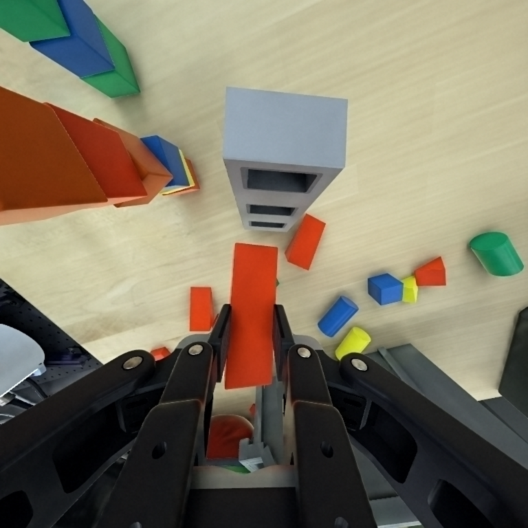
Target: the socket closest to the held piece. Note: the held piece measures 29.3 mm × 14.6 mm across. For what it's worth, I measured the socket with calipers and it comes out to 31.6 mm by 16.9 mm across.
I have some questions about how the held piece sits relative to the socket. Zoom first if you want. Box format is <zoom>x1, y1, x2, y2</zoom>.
<zoom>100, 150, 380, 430</zoom>
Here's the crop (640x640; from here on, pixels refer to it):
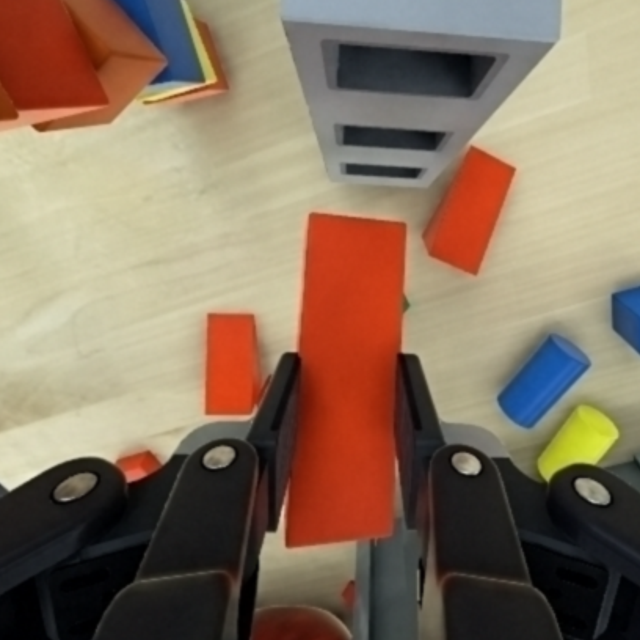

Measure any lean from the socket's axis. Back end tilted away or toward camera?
toward

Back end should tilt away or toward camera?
away

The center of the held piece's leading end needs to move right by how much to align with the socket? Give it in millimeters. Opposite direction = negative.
10

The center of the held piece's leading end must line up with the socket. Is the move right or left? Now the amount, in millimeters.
Right, 10 mm

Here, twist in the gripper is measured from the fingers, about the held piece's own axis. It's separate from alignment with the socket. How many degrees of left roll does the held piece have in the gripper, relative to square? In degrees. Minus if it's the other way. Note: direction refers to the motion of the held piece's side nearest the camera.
-12.0

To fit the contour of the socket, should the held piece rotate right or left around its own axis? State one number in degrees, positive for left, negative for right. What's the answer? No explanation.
12.0

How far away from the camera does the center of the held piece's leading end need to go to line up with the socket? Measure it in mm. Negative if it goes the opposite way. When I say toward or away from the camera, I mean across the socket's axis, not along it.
3

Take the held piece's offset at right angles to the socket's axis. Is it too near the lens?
Yes

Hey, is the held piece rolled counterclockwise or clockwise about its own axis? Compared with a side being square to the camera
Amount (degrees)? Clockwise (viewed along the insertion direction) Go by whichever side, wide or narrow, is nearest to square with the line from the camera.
Clockwise, 11.4°

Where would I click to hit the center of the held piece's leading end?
(355,221)

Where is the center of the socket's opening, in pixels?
(391,139)

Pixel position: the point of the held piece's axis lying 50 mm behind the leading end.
(345,388)

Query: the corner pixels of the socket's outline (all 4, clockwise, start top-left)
(340,125), (447,132), (434,150), (342,144)

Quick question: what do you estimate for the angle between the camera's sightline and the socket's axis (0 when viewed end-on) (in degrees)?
70.3°

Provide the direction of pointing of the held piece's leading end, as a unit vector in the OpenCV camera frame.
[0.05, -0.99, 0.10]

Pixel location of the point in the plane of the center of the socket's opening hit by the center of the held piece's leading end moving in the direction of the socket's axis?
(359,133)

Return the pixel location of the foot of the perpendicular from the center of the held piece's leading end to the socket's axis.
(387,224)
